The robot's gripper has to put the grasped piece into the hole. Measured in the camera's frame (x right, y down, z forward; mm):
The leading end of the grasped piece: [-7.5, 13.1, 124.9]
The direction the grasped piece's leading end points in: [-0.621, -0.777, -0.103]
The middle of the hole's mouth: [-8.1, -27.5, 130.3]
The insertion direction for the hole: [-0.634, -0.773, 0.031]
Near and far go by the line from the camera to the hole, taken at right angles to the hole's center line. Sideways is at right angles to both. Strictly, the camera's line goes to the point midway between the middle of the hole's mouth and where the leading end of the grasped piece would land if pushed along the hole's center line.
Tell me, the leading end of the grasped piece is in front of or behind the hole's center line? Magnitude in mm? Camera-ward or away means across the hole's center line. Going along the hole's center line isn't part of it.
in front, 4.1 mm
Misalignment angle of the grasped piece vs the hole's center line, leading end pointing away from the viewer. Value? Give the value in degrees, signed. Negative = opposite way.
-8
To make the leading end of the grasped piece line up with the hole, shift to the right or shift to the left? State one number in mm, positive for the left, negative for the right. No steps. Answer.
-25.3
